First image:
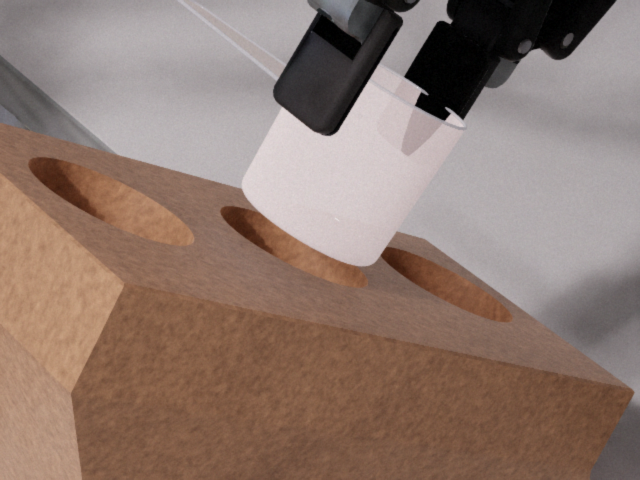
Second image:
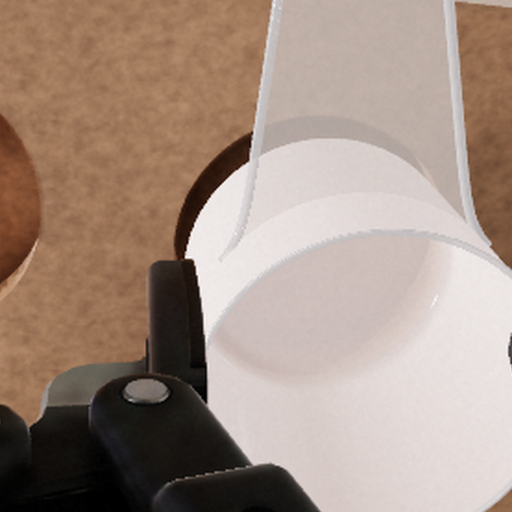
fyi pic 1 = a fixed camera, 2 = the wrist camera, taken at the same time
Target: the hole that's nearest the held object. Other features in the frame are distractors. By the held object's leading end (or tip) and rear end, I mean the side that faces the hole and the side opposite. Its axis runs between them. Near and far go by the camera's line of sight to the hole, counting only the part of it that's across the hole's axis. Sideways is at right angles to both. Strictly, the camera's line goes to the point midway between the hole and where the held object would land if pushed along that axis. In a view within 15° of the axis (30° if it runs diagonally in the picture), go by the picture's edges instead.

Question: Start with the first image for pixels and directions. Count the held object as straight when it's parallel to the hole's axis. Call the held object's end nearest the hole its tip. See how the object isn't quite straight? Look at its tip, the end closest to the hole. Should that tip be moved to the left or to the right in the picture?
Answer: Right

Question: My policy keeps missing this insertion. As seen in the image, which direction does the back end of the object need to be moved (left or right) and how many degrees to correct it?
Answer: Left, 4 degrees

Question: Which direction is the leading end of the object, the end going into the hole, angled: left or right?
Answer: left
